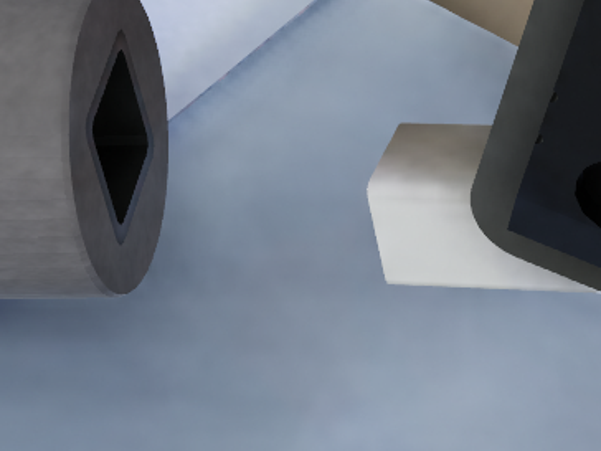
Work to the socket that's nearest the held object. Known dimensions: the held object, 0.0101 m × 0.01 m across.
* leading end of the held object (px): [394, 202]
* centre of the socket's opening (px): [120, 137]
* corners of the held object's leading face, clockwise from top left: [402, 117], [422, 217], [387, 289], [365, 187]
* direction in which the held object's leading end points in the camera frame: [-0.93, -0.01, 0.38]
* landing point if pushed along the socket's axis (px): [103, 208]
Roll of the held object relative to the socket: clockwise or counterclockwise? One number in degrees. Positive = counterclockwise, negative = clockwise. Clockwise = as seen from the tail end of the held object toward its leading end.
-6
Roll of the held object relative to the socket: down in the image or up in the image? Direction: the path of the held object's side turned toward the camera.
up
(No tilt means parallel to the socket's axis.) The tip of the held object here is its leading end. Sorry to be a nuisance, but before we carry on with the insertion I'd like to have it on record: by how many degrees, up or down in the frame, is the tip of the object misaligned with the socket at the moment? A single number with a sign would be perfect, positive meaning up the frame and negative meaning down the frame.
+3°
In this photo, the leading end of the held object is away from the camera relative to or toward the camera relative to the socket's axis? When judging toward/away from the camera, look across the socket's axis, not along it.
toward
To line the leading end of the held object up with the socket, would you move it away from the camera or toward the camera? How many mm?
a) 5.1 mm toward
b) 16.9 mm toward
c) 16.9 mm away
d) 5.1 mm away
d
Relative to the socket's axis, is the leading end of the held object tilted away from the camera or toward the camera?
away
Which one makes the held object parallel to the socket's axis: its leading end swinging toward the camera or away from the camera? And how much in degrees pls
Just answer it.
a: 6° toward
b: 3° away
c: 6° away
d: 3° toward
a
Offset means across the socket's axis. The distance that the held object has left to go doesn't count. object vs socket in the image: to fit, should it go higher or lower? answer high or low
high
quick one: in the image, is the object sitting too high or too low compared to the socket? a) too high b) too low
b
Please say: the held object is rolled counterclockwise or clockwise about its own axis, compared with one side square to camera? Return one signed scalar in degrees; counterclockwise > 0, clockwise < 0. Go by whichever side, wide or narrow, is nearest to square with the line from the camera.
36
